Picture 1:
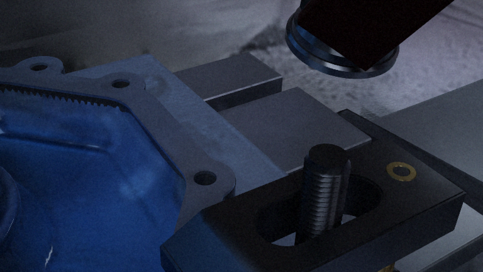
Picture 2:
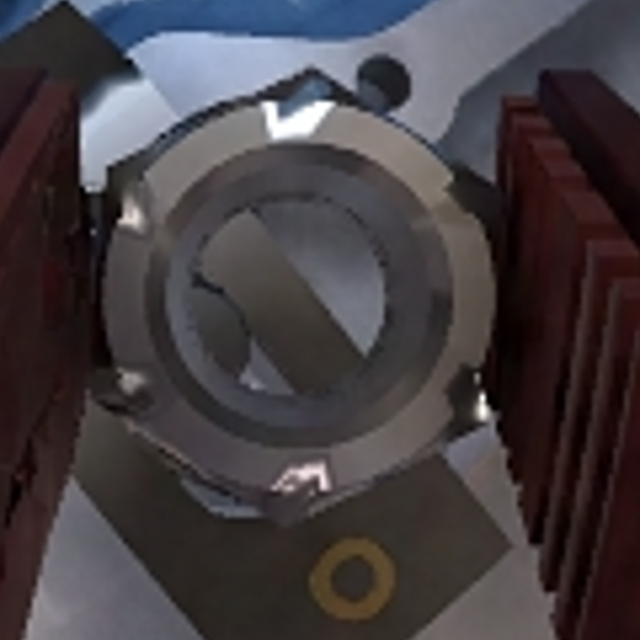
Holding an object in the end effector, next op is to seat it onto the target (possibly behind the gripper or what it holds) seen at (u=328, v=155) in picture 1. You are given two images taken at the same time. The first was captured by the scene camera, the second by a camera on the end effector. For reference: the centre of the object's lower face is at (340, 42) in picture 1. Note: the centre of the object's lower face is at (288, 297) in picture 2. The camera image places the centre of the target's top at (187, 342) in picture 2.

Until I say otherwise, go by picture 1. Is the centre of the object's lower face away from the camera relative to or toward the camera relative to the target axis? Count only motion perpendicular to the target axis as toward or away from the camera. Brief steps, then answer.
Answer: Leading end at (340, 42), target at (328, 155)
Gap along the axis ≈ 36.6 mm
Pushed straight on, it lands at (326, 147)
Its miss has a component of 7.0 px away from the camera
Scale that way ≈ 1.85 px/mm
Offset = 7.0 / 1.85 = 3.8 mm
So: Away
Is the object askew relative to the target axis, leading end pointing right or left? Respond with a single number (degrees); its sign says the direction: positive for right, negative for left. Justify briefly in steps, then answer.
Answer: Leading end at (340, 42)
10 mm back along its center line: (349, 12)
If it were straight, that would be at (345, 8)
The difference has a component of 4.8 px right
At about 3.75 px/mm, that's 4.8 / 3.75 = 1.3 mm
Its rear end leans asin(1.3 / 10) = 7° that way, so its leading end points left
So: -7
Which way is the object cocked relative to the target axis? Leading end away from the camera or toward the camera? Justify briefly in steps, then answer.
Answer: If it were straight, the object would be seen about 65° from end-on
It's seen about 56° from end-on
Its rear end leans 65 - 56 = 9° toward the camera, so its leading end points away from the camera
So: Away
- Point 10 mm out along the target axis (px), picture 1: (332, 128)
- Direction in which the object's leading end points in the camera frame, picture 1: [-0.12, 0.70, 0.70]
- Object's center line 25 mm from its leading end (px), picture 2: (299, 295)
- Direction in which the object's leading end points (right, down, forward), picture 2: [0.01, 0.10, 1.00]
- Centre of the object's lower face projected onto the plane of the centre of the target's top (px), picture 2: (222, 336)
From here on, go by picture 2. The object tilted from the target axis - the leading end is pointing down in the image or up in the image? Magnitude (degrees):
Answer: Up, 6°
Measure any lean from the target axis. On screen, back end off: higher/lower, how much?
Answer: Lower, 6°
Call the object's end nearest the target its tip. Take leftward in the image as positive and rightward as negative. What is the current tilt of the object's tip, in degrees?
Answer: -10°
